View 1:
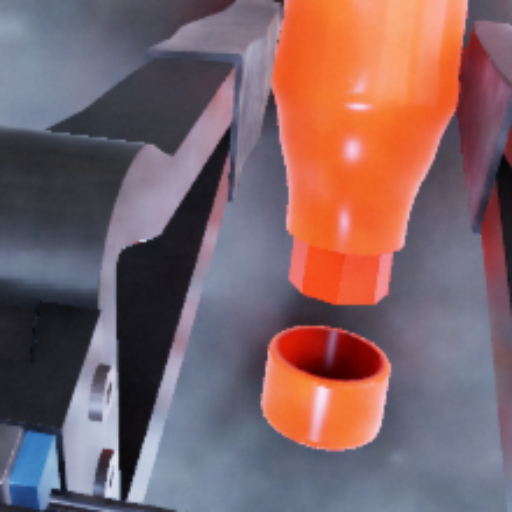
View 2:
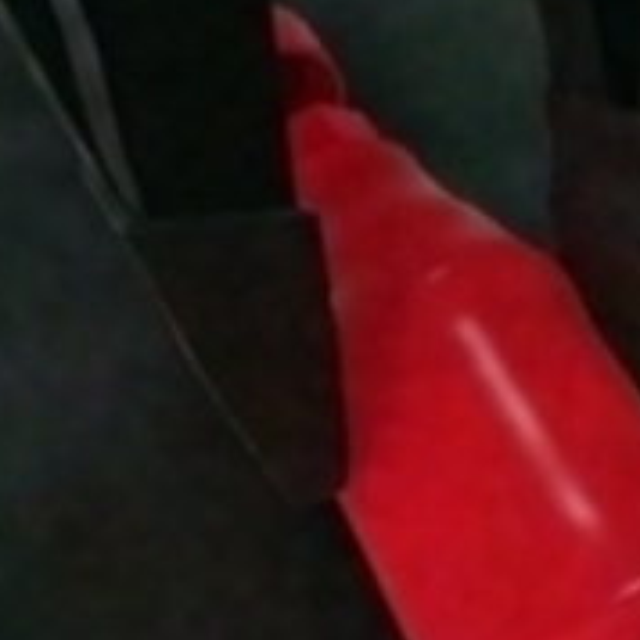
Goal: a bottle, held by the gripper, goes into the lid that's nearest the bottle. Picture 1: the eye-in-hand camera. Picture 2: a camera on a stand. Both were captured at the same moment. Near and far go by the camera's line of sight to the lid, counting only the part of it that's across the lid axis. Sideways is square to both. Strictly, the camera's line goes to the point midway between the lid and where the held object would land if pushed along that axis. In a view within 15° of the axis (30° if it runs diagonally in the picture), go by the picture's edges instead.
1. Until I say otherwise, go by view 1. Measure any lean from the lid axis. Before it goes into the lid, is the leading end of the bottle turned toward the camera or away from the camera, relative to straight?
toward
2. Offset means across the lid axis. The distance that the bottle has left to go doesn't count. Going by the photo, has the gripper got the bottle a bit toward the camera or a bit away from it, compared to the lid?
A bit toward the camera, 2.1 mm.
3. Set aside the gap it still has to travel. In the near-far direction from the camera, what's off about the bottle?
It's too near the camera.
